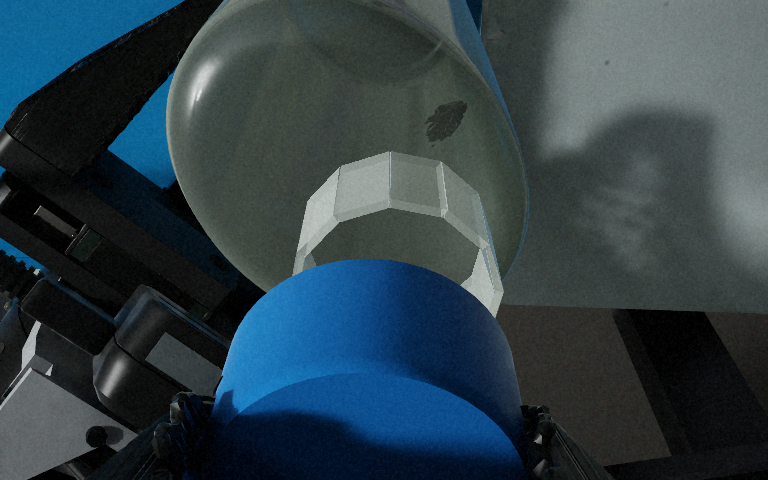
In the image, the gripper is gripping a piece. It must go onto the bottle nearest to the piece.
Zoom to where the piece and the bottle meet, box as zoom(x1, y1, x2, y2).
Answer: zoom(170, 50, 600, 480)
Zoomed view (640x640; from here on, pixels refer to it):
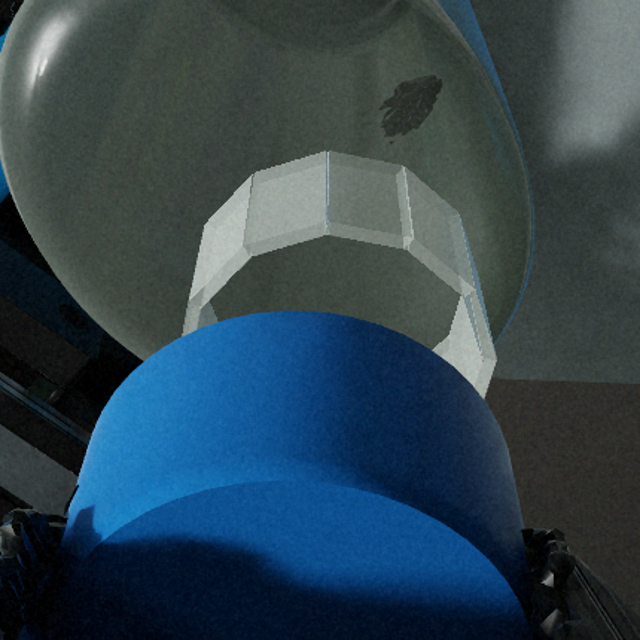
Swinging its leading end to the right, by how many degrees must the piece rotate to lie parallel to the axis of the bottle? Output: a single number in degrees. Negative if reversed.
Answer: 0
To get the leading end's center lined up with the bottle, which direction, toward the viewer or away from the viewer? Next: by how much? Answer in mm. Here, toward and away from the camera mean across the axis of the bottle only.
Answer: 2 mm toward
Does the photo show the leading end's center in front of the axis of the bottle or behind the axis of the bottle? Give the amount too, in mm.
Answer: 2 mm behind
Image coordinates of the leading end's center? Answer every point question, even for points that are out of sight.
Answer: [298, 498]
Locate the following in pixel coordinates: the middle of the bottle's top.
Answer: [335, 366]
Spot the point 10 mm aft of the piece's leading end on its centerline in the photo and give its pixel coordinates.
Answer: [295, 574]
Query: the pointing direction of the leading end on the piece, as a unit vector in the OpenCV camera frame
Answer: [0.02, -0.47, 0.88]
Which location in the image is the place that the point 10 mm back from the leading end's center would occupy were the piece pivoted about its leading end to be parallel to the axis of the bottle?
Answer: [296, 574]
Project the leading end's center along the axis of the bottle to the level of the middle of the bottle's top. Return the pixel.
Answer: [302, 382]
